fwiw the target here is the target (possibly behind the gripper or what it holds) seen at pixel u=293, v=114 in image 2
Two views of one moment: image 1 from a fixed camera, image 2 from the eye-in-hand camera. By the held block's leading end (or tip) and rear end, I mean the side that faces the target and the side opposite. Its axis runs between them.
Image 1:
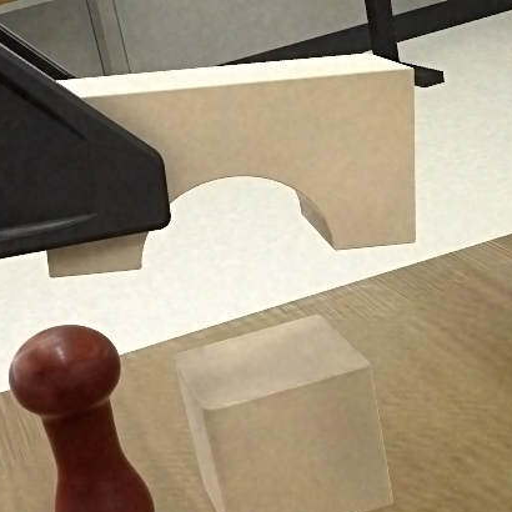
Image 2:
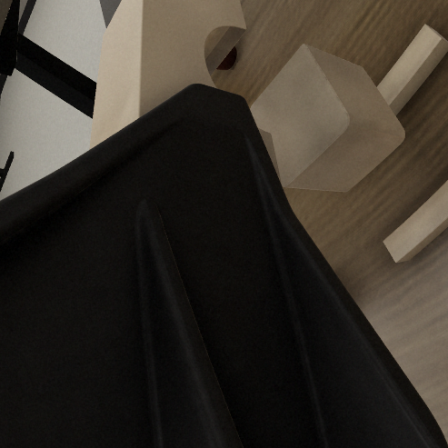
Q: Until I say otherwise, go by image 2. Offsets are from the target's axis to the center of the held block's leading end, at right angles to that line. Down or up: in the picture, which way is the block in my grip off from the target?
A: down
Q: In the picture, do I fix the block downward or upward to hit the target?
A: Fix it upward in the picture.
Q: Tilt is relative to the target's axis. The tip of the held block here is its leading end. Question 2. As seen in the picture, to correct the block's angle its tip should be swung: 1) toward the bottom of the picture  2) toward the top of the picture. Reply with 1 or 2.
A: 2
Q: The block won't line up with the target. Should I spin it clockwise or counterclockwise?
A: Spin it 5.5° counterclockwise.
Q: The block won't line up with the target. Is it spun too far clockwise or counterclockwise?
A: It's spun 5.5° too far clockwise.
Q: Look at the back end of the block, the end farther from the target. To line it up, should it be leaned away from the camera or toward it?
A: Toward it
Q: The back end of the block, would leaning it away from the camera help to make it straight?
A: No
